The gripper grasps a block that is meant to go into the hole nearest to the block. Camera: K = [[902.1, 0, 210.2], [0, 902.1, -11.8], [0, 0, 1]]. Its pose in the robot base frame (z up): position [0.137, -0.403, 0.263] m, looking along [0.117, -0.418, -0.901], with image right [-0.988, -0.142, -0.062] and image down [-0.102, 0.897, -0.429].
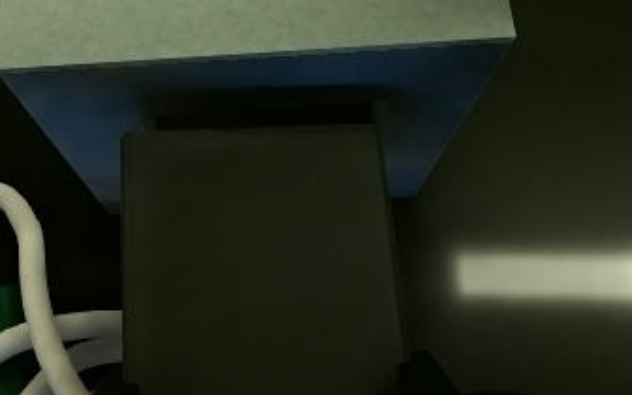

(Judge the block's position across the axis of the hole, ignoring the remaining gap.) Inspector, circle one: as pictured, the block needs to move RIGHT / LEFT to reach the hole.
Right
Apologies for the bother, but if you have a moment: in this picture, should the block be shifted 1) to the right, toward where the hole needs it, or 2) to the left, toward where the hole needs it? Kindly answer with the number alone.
1
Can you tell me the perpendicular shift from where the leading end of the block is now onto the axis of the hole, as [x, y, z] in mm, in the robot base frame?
[-4.0, -0.8, -18.7]
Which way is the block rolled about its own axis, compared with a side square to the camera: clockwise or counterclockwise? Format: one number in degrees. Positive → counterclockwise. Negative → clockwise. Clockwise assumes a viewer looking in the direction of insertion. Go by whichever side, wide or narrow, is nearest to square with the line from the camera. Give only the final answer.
-6.2
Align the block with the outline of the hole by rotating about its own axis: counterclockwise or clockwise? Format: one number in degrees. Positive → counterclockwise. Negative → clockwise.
6.7
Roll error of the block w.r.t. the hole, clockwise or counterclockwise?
clockwise
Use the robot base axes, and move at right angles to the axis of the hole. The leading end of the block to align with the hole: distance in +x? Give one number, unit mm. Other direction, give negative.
-4.0
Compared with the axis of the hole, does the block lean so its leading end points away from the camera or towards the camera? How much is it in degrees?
towards, 1.9°
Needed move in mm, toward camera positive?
-18.7 mm
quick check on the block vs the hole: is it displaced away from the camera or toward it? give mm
toward the camera, 18.7 mm
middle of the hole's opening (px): x=265, y=130
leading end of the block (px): x=245, y=143
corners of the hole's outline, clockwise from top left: x=139, y=116, x=391, y=101, x=376, y=141, x=156, y=154
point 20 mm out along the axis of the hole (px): x=271, y=225
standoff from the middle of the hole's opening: 7.9 mm
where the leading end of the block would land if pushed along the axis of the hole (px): x=243, y=103
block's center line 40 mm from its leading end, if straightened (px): x=259, y=370
